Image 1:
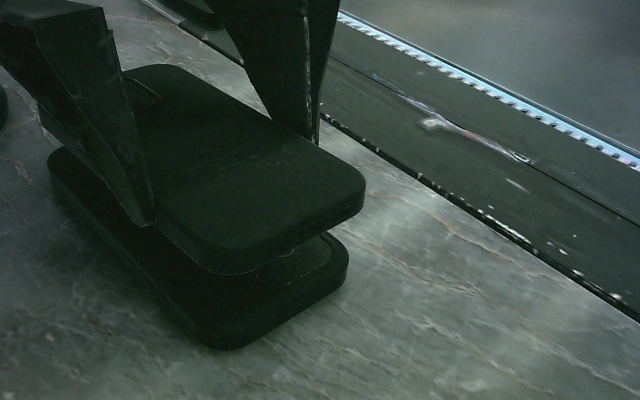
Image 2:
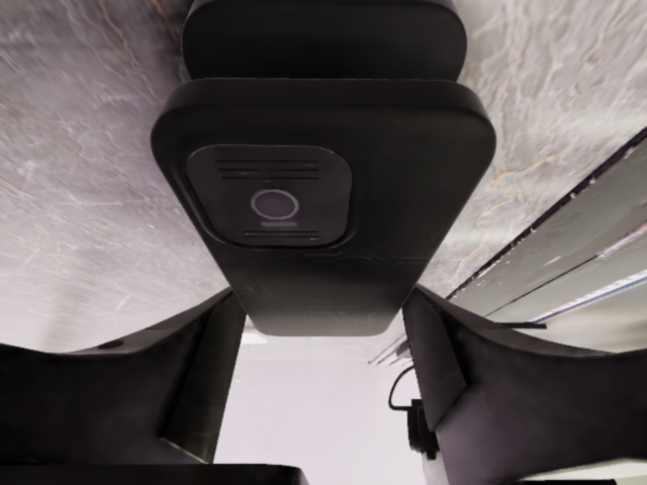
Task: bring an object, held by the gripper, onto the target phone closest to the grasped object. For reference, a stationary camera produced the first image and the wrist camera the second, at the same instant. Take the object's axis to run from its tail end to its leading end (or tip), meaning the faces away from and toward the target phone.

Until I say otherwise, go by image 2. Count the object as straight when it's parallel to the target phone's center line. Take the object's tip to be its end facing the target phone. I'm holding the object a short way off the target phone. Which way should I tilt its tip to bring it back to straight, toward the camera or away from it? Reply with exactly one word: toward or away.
toward

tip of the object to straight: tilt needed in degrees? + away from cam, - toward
-3°

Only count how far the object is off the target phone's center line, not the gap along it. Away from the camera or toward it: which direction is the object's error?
Away from the camera.

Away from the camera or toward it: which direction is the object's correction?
Toward the camera.

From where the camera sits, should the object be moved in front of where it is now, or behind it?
in front
